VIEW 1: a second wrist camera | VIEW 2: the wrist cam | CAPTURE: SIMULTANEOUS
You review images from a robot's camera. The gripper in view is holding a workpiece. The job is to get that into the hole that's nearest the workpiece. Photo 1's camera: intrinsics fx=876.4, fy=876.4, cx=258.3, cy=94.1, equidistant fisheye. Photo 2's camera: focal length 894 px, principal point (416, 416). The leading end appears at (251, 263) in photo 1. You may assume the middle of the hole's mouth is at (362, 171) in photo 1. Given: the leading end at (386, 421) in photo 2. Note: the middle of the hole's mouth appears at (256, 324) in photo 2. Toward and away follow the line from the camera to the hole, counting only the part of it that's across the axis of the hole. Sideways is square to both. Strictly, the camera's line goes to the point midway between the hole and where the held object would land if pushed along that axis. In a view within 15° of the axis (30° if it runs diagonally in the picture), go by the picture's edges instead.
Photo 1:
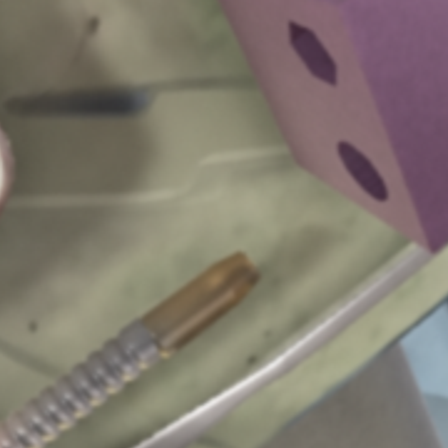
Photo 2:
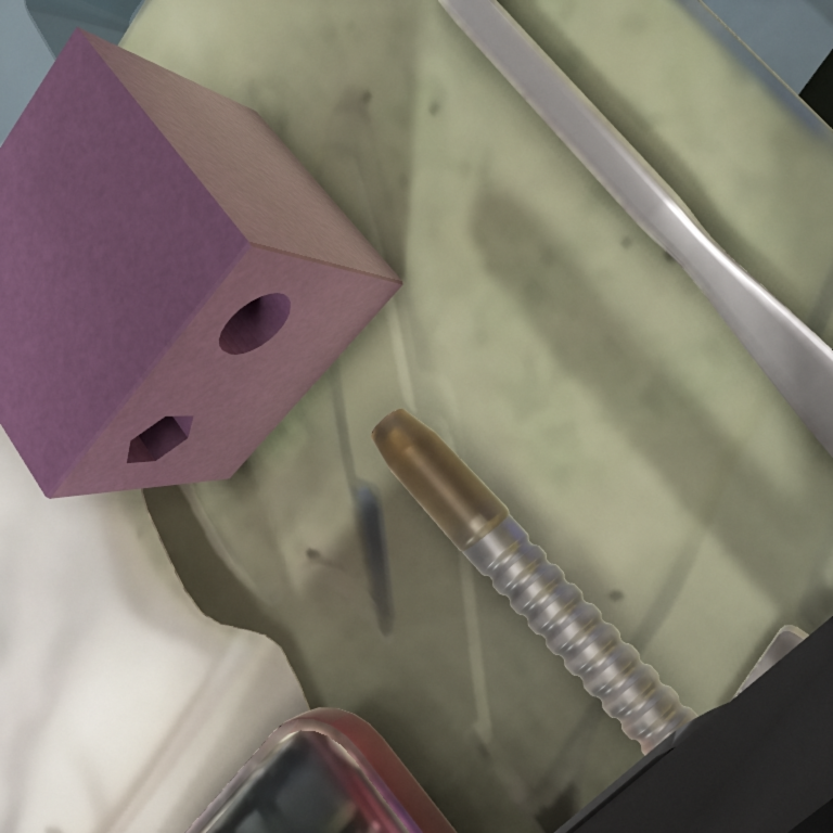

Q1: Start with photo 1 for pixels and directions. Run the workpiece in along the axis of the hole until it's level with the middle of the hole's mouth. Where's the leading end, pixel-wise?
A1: (354, 180)
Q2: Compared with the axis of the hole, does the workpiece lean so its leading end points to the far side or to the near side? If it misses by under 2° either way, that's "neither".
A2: near side
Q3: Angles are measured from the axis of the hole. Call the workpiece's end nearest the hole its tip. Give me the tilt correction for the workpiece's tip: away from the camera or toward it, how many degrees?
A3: Away from the camera, 4°
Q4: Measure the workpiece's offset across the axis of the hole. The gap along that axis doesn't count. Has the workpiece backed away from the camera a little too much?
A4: Yes
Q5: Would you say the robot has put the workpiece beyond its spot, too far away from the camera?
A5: Yes
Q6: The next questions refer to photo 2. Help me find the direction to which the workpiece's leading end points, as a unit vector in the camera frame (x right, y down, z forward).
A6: [-0.65, -0.71, 0.27]
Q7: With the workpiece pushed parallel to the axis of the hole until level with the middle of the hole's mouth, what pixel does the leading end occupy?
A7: (293, 305)
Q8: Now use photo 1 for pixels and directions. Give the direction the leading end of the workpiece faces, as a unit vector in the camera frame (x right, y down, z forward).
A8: [0.78, -0.59, 0.22]
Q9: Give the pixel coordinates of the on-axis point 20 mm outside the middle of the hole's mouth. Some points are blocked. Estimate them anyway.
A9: (266, 248)
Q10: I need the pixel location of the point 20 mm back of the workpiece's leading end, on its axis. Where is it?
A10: (154, 339)
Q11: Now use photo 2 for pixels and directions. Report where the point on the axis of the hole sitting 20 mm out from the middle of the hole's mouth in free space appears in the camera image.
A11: (338, 431)
